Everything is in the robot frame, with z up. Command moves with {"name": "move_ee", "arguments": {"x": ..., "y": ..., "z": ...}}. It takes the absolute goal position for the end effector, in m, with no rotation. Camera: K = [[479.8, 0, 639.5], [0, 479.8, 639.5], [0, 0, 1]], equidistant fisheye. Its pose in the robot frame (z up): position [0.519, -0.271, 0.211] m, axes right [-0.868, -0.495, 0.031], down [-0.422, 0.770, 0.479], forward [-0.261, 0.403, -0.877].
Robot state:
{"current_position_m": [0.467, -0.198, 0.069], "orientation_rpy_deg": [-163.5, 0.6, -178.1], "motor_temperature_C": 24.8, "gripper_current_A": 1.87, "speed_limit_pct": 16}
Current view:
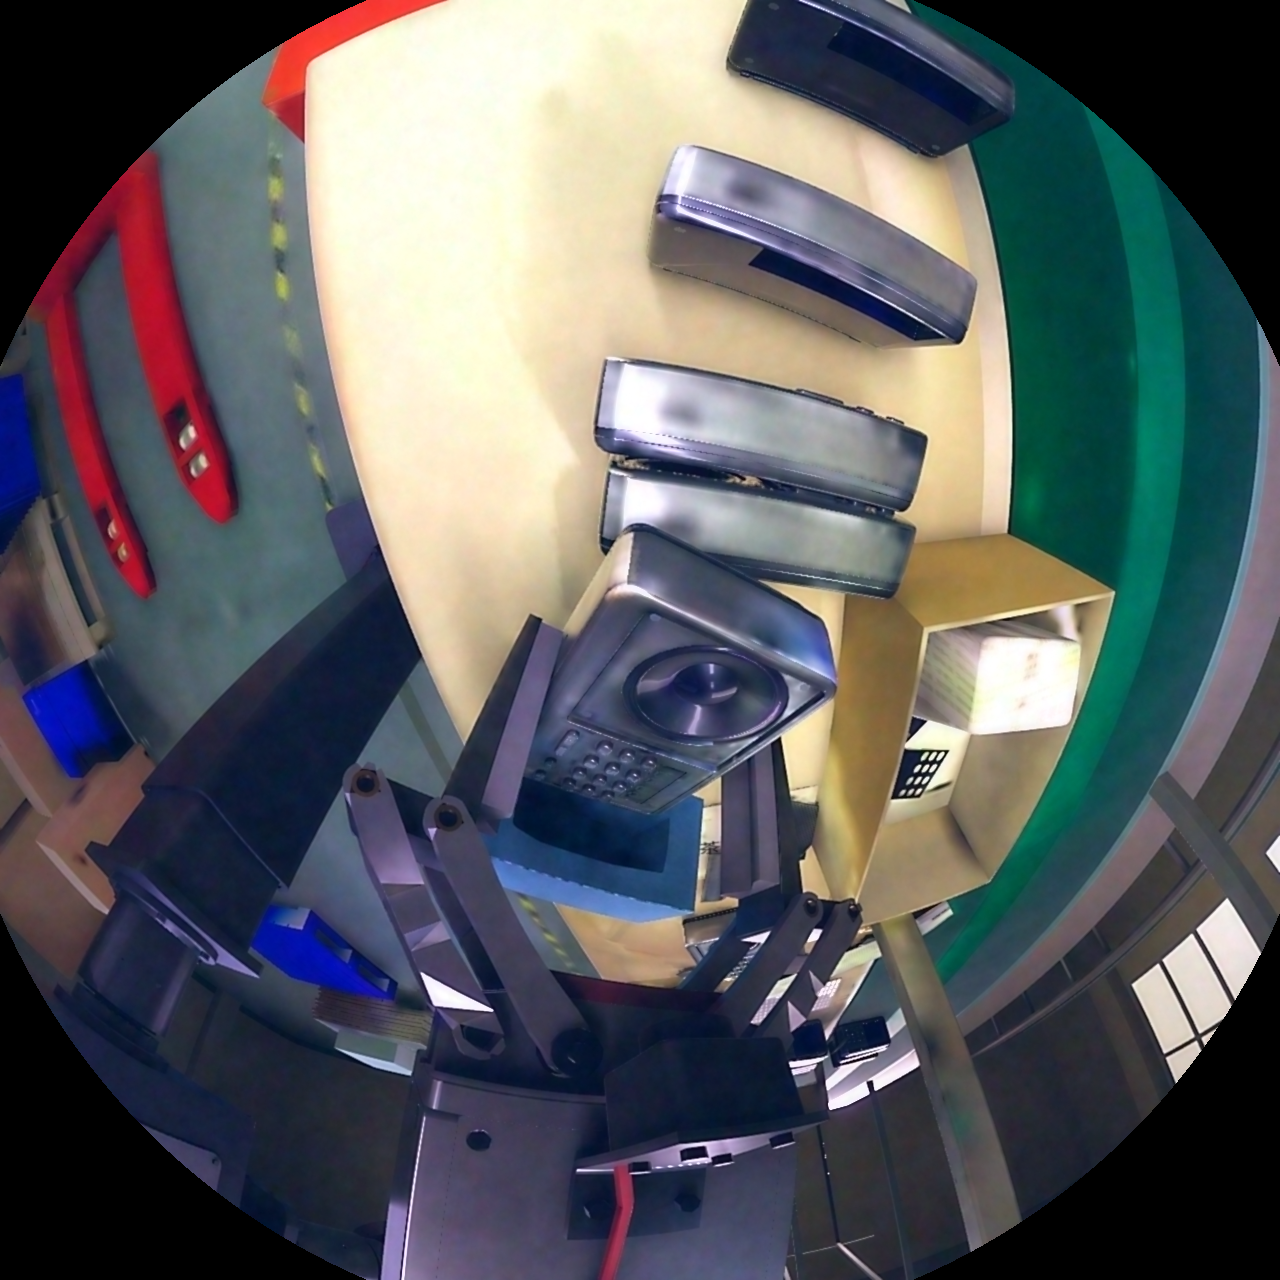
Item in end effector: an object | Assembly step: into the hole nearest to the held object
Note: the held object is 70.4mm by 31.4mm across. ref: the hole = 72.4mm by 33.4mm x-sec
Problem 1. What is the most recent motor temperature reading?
24.8 C
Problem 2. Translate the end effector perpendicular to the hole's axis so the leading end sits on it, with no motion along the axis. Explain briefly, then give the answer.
Now at [0.467, -0.198, 0.069]
Move by [-0.015, 0.006, 0.015]
x: 0.467 - 0.015 = 0.452
y: -0.198 + 0.006 = -0.192
z: 0.069 + 0.015 = 0.084
Answer: {"name": "move_ee", "arguments": {"x": 0.452, "y": -0.192, "z": 0.084}}
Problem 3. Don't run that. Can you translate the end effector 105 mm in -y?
{"name": "move_ee", "arguments": {"x": 0.467, "y": -0.303, "z": 0.069}}
